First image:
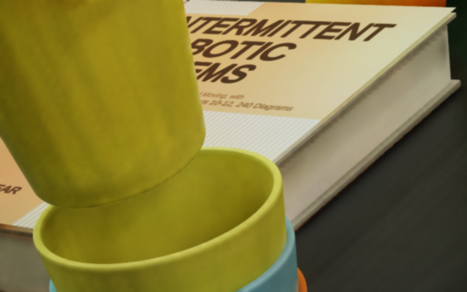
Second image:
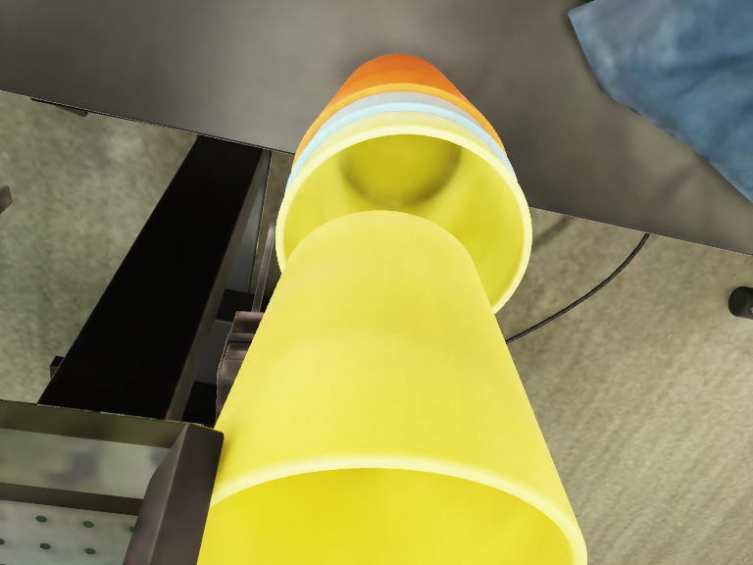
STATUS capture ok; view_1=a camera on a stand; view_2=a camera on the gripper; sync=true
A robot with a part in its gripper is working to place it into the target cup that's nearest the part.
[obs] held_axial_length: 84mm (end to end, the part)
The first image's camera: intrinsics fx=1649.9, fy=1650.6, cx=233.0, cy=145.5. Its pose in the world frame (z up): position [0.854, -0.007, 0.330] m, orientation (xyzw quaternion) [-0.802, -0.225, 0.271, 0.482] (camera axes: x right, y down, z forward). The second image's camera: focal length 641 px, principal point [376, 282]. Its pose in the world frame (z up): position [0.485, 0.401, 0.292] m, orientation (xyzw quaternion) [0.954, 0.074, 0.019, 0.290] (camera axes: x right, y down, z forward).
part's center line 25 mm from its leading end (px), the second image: [379, 350]
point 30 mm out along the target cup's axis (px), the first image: [133, 114]

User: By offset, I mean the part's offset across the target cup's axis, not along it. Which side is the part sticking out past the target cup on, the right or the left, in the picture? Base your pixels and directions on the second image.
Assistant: left

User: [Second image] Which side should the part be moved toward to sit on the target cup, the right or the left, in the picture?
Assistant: right
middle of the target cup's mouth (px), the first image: [156, 202]
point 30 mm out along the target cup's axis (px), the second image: [406, 307]
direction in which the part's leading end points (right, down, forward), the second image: [0.01, -0.65, 0.76]

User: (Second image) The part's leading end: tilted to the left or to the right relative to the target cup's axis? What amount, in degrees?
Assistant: 0.6 degrees right
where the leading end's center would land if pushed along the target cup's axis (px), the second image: [380, 257]

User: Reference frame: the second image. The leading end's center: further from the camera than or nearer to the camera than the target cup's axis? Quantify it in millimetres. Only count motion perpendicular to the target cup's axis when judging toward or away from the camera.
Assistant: 2.7 mm further

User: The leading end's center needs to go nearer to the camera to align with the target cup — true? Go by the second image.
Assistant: yes
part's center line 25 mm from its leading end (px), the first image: [93, 89]
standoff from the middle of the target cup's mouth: 16.3 mm

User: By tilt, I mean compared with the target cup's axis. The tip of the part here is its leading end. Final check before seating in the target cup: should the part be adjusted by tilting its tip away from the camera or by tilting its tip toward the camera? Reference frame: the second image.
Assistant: It should be adjusted by tilting its tip 7.0° away from the camera.

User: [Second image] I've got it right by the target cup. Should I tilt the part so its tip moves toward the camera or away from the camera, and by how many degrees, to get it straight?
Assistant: Tip away from the camera, 7.0°

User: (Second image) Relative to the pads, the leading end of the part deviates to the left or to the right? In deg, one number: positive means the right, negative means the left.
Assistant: 0.5
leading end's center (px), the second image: [380, 287]
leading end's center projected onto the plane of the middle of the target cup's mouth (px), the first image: [132, 206]
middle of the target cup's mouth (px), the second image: [403, 249]
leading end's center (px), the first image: [119, 159]

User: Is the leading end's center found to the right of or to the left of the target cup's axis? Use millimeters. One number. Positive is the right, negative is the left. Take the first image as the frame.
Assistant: -7.3

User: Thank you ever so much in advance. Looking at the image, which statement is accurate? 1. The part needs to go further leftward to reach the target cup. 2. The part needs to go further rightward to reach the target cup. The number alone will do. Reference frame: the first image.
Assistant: 2
